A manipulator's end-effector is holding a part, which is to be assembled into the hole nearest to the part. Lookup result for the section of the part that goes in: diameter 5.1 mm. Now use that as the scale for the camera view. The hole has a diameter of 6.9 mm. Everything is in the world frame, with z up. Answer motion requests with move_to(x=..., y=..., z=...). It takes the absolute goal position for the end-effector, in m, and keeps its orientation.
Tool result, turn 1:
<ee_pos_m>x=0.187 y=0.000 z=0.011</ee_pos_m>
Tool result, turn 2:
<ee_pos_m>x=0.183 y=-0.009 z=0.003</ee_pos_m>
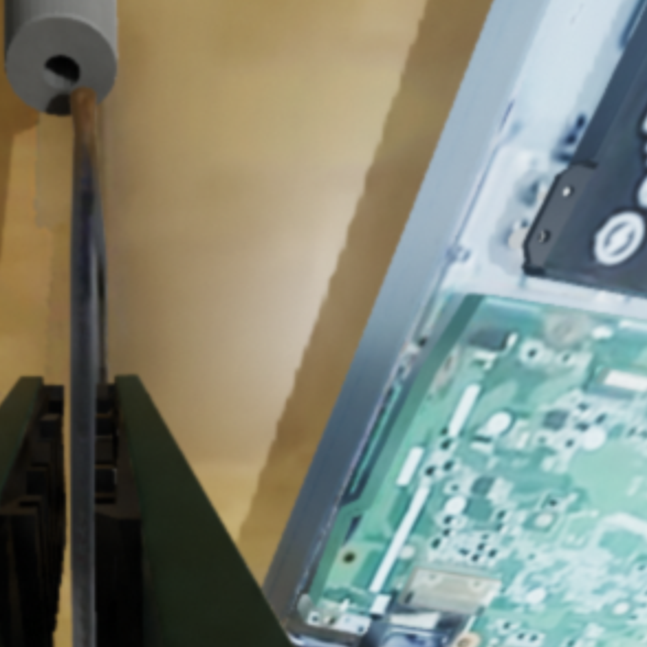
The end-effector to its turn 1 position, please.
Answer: move_to(x=0.187, y=0.000, z=0.011)
